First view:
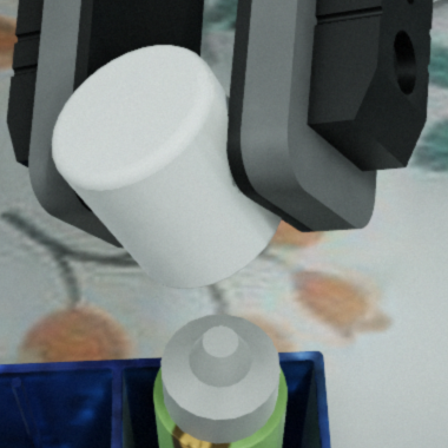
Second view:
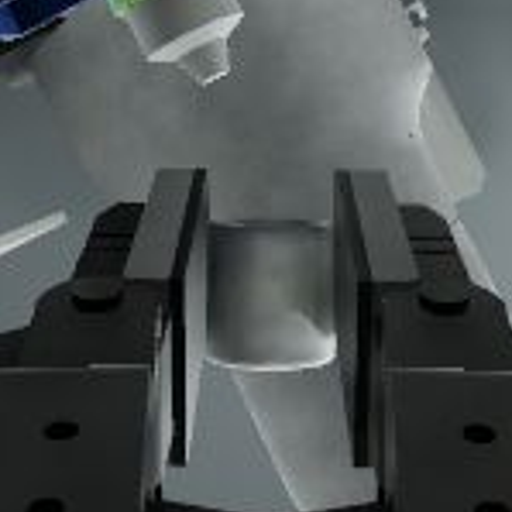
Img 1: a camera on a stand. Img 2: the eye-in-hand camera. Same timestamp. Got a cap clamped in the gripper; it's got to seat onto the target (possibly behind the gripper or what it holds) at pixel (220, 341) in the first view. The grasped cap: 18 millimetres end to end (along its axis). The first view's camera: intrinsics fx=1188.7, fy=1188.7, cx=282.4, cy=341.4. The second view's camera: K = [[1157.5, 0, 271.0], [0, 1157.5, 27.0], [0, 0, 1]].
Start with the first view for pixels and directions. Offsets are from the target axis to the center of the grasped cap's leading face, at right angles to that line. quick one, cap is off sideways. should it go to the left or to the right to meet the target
to the right

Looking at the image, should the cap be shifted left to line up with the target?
No

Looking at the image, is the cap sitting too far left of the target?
Yes

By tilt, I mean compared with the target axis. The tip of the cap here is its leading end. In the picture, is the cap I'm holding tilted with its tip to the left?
No

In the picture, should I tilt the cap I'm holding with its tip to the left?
Yes

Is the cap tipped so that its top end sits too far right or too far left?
left

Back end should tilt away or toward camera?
toward

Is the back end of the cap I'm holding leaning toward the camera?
No.

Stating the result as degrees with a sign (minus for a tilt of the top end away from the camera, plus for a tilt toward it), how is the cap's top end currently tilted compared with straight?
-7°

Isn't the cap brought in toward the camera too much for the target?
No

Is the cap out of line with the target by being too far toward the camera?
No
